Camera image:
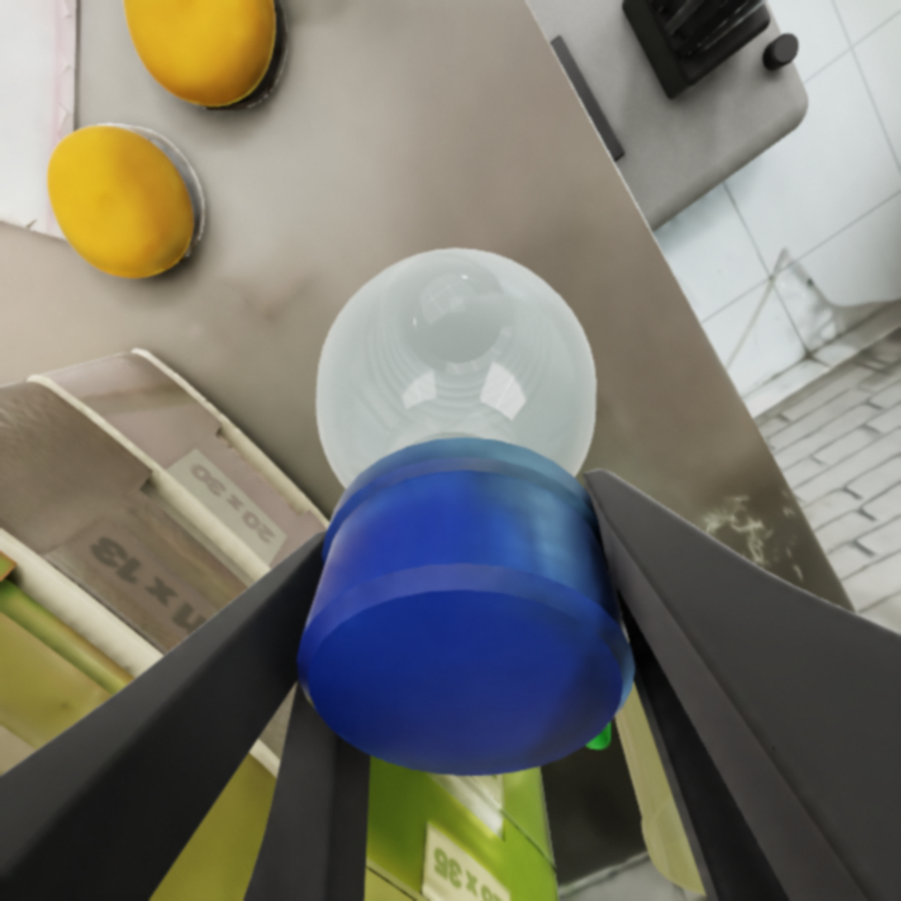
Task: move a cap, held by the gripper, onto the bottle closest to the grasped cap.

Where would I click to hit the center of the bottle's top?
(453, 499)
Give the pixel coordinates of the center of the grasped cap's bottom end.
(465, 553)
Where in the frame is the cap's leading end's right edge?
(602, 555)
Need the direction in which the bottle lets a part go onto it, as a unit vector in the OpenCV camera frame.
[0.02, -0.35, 0.94]
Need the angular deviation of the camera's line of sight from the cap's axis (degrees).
44°
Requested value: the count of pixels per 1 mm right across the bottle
5.5
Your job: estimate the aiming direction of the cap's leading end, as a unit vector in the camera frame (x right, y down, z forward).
[0.03, -0.54, 0.84]
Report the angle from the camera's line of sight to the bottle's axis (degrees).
26°
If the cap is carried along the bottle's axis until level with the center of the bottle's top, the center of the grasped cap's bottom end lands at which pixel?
(463, 473)
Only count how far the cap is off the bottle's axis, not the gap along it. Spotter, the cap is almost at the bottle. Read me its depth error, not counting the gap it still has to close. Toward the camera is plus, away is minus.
+5.1 mm
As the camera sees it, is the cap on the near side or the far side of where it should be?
the near side
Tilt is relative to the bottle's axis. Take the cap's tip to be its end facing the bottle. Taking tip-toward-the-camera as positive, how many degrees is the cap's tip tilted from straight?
12 degrees
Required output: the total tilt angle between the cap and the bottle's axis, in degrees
12°
